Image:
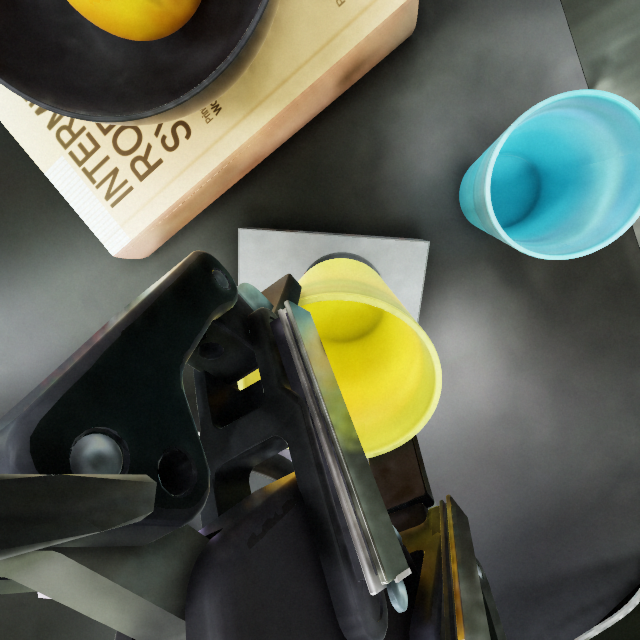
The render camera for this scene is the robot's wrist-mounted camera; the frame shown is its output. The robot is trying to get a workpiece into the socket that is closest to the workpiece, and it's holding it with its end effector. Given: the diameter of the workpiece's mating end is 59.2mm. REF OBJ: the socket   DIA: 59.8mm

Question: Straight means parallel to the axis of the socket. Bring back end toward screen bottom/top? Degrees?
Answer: Toward screen top, 10°
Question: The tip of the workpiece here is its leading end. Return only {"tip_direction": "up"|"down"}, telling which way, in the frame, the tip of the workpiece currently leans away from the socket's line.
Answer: {"tip_direction": "up"}
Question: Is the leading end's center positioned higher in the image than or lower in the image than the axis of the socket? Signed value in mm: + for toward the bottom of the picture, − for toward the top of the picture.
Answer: -3.1
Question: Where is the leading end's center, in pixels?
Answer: (341, 301)
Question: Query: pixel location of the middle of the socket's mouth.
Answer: (341, 294)
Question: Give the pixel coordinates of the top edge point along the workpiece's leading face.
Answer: (341, 256)
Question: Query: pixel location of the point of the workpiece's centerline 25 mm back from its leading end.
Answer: (340, 319)
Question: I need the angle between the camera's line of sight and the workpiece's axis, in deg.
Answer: 23°
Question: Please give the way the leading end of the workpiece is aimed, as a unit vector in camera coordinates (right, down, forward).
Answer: [0.06, -0.43, 0.90]
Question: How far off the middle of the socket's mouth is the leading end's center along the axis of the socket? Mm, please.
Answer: Hard to tell from nearly end-on: roughly 17 to 43 mm. A side view would help.
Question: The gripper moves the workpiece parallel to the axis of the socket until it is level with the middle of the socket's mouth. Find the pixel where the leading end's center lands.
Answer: (342, 290)
